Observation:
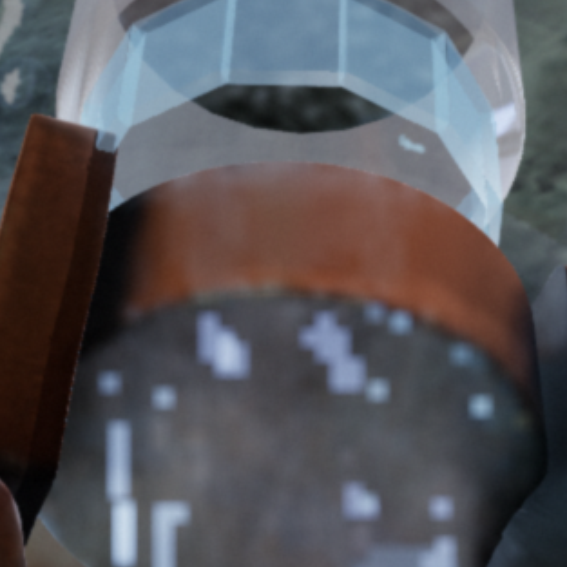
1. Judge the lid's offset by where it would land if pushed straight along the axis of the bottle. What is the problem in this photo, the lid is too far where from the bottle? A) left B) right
B
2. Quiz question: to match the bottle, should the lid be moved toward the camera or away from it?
Toward it
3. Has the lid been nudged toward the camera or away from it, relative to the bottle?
Away from it
